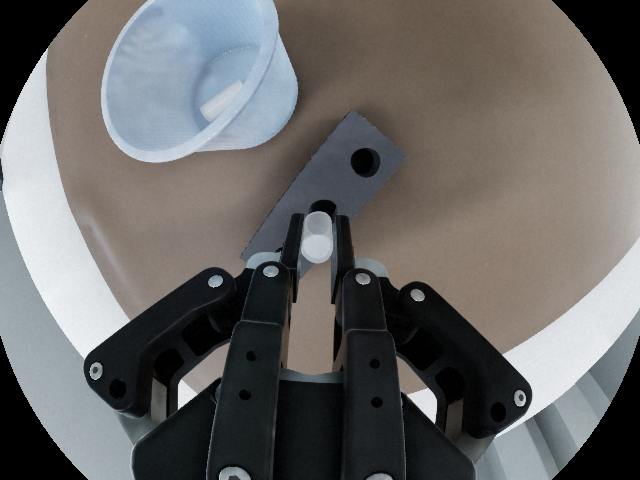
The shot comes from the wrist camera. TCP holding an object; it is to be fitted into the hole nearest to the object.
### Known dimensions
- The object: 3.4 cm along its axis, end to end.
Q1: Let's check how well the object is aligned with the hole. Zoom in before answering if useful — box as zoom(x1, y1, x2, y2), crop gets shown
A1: zoom(250, 170, 350, 270)
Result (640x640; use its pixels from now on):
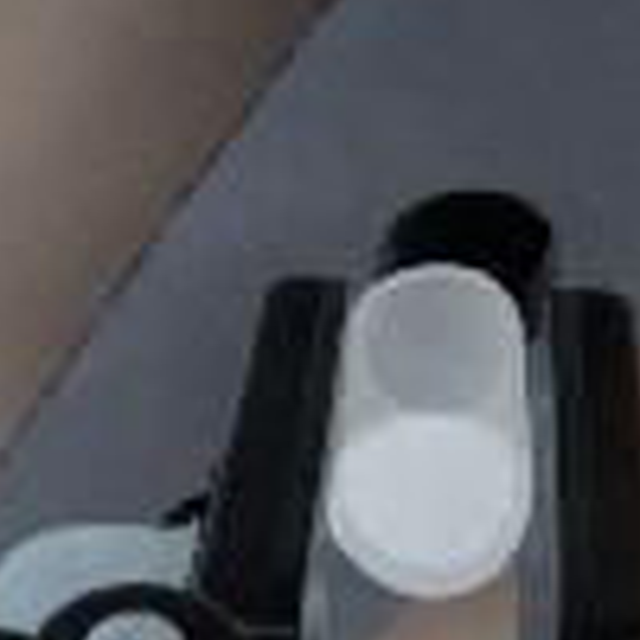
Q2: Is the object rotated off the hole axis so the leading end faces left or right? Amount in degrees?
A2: left, 1 degree
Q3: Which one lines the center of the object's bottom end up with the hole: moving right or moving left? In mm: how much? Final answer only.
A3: right, 2.6 mm
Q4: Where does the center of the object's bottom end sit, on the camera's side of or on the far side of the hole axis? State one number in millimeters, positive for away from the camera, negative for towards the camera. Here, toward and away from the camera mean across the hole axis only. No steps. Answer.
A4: 4.1
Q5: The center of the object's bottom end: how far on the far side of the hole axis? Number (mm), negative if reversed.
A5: 4.1
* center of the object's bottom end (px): x=435, y=346
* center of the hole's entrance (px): x=469, y=277
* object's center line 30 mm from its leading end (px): x=429, y=479
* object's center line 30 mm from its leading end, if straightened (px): x=420, y=476
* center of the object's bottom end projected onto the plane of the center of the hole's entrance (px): x=439, y=316
